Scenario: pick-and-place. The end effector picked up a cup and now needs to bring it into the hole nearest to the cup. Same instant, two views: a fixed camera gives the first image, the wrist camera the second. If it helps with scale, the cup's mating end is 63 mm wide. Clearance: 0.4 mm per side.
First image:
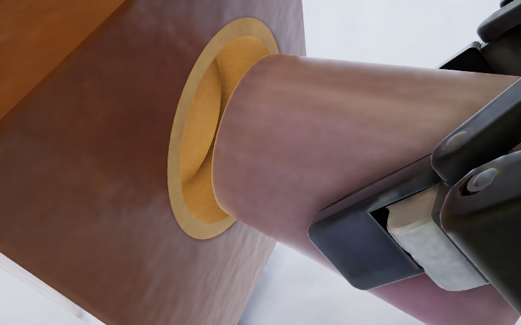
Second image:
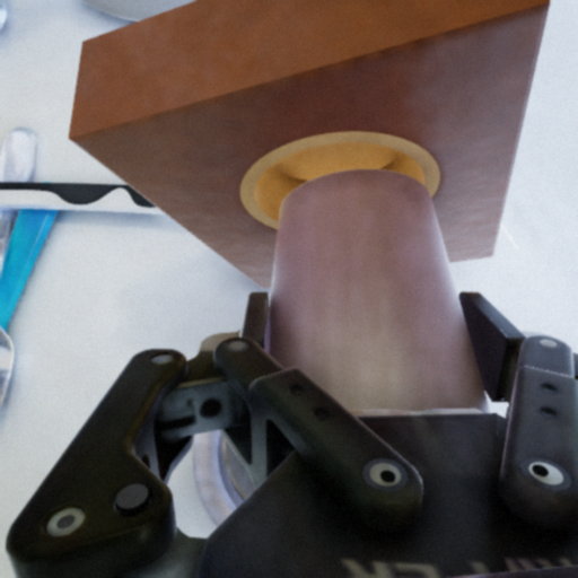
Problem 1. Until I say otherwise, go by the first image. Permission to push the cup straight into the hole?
Not yet. Swing the cup's rear end 2° up in the image, pivoting on its leading end. Move the cup 0.9 mm down in the image and 6.7 mm toward the camera. Then push it straight in.
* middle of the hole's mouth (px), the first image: (236, 133)
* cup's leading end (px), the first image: (252, 134)
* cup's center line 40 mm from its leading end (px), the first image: (364, 170)
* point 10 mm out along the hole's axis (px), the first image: (263, 140)
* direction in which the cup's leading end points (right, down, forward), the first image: [-0.89, -0.30, 0.34]
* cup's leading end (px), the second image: (353, 204)
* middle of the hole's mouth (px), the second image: (338, 194)
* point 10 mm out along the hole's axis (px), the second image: (339, 218)
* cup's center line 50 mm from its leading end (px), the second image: (362, 333)
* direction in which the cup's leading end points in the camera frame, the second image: [-0.03, -0.96, 0.27]
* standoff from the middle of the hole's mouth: 2.8 mm
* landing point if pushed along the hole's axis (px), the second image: (352, 198)
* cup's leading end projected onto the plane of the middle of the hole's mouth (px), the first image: (245, 133)
